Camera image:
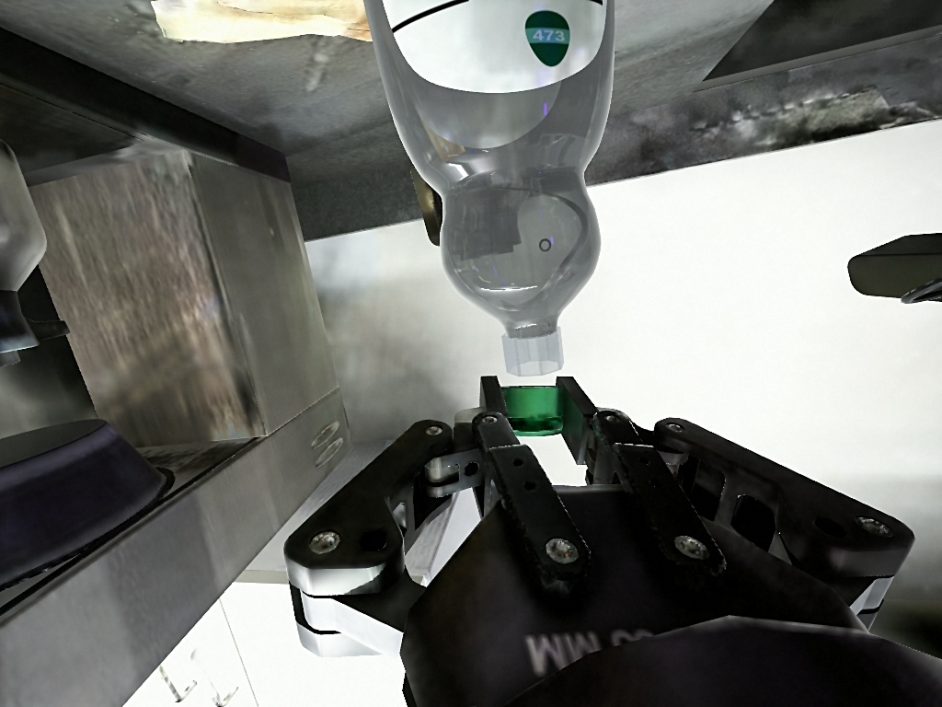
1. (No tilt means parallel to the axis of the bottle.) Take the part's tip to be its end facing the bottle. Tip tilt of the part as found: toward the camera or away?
As found, the tip is tilted 17.9° away from the camera.
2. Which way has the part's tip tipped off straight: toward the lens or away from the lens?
Away from the lens, by 17.9°.
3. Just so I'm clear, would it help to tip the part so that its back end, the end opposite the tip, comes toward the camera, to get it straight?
No
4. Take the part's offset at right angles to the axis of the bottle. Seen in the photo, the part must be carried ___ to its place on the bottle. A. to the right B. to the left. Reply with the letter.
A
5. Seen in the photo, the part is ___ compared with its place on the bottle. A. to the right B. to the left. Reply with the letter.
B
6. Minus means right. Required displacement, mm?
-4.3 mm
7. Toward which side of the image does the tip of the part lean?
Right
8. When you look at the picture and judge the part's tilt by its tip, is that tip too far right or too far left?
The tip is too far right.
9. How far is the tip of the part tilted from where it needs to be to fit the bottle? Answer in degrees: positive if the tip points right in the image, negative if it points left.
+5.7°
